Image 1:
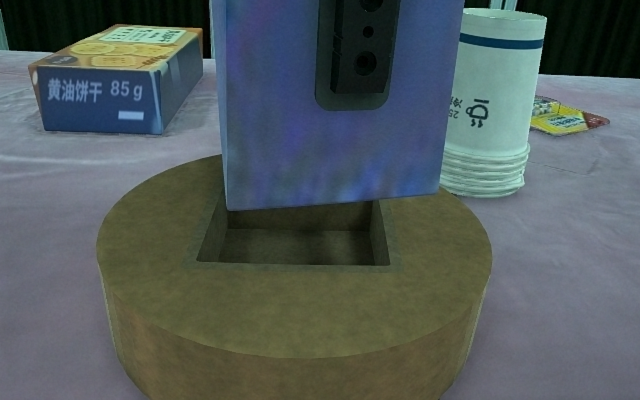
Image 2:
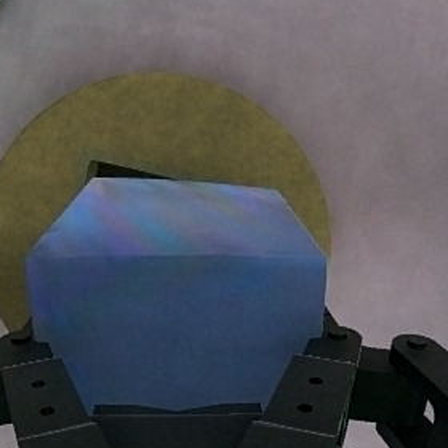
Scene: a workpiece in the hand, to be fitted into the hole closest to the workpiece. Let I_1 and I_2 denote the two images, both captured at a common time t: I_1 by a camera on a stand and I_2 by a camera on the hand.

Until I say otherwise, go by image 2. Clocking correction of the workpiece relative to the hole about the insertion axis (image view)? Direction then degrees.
CW 11 deg

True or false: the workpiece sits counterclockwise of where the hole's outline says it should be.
True.

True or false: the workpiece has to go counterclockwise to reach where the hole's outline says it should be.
False.

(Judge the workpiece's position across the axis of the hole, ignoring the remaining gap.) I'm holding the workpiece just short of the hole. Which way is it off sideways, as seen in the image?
Right.

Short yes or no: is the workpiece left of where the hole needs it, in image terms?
No

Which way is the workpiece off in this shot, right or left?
It's off to the right.

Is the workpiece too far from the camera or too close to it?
Too close to the camera, by 5.2 mm.

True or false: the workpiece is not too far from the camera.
True
